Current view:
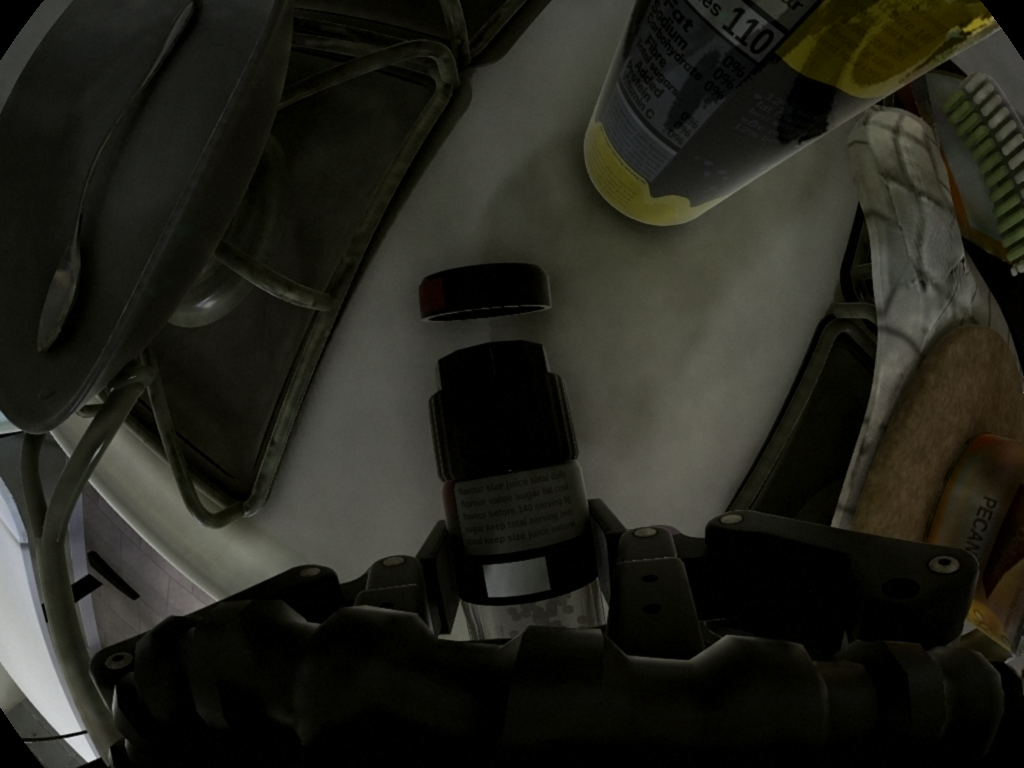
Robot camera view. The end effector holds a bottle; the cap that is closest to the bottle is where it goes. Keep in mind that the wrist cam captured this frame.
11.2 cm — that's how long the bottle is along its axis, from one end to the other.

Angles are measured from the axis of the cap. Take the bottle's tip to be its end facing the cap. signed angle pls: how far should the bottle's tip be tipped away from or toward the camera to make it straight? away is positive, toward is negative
-19°

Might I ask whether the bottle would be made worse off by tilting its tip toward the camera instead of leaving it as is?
No

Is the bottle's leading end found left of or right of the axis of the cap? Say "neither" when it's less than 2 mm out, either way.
neither

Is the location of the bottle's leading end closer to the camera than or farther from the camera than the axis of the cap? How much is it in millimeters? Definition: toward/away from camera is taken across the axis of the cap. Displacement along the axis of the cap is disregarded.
Can't tell exactly from this view: somewhere between 7 mm closer and 11 mm farther. I'd look again from closer, or from another side.

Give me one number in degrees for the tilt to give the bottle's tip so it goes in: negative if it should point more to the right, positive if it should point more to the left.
-3°

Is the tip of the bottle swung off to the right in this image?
No.
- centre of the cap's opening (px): (486, 313)
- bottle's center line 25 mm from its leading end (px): (503, 438)
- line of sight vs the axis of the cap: 86 deg
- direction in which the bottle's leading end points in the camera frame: [-0.17, -0.96, 0.22]
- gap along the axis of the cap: 15 mm
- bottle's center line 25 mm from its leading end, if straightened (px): (498, 438)
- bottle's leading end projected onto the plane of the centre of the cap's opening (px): (485, 313)
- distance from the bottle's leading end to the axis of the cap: 1 mm
